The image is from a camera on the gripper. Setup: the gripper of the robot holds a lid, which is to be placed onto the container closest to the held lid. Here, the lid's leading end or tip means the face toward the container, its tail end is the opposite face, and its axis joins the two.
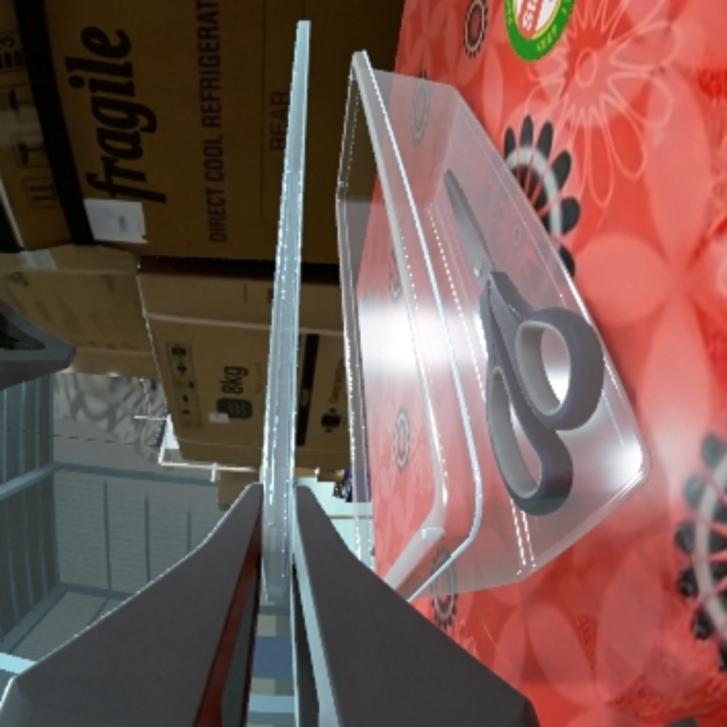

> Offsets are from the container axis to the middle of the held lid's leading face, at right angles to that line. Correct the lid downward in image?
Yes
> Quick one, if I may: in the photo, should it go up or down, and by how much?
Down, 5.4 mm
